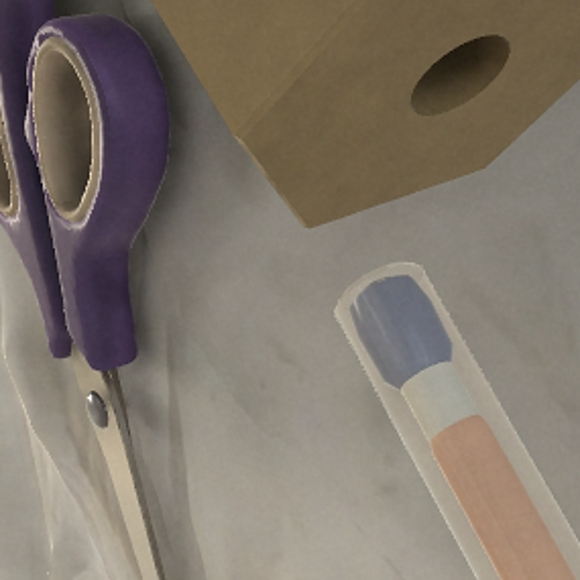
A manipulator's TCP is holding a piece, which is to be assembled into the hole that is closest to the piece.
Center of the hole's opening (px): (460, 76)
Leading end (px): (375, 285)
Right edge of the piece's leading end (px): (418, 259)
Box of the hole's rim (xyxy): [410, 35, 510, 115]
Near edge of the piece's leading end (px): (362, 272)
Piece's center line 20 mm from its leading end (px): (500, 509)
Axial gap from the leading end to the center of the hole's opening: 13.3 mm
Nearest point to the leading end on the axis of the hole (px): (545, 200)
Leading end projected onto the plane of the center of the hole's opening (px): (292, 152)
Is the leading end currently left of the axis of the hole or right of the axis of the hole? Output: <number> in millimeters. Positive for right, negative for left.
-15.0
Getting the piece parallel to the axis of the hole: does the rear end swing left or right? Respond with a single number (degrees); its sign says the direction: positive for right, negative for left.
3
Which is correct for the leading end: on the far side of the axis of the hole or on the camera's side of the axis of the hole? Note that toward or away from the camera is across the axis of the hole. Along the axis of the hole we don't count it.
Camera's side
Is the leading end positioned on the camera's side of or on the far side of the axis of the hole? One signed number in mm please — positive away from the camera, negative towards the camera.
-5.4
